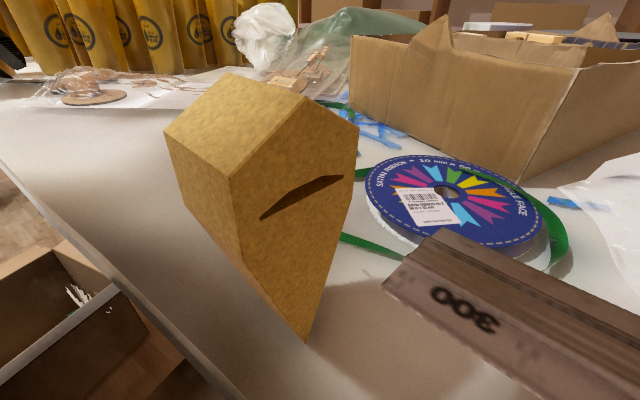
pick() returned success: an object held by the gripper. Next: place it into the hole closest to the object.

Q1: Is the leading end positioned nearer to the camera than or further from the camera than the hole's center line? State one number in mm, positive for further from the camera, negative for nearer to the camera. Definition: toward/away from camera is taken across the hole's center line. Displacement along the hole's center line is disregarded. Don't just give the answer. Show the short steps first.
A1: Leading end at [415, 250], hole at [306, 190]
Gap along the axis ≈ 31.8 mm
Pushed straight in, it lands at [328, 200]
Its miss has a component of 23.5 px further from the camera
Scale that way ≈ 1.88 px/mm
Offset = 23.5 / 1.88 = 12.5 mm
Answer: +12.5
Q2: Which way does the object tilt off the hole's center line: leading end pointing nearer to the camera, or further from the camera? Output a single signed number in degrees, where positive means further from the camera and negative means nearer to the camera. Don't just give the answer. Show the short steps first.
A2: If it were straight, the object would be seen about 76° from end-on
It's seen about 73° from end-on
Its rear end leans 76 - 73 = 3° nearer to the camera, so its leading end points further from the camera
Answer: +3
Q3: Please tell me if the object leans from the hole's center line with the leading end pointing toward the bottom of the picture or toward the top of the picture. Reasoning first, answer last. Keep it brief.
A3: Leading end at [415, 250]
30 mm back along its center line: [550, 323]
If it were straight, that would be at [547, 326]
The difference has a component of 4.5 px toward the top of the picture
At about 4.95 px/mm, that's 4.5 / 4.95 = 0.9 mm
Its rear end leans asin(0.9 / 30) = 2° that way, so its leading end points toward the bottom of the picture
Answer: down
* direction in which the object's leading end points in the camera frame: [-0.70, -0.38, 0.61]
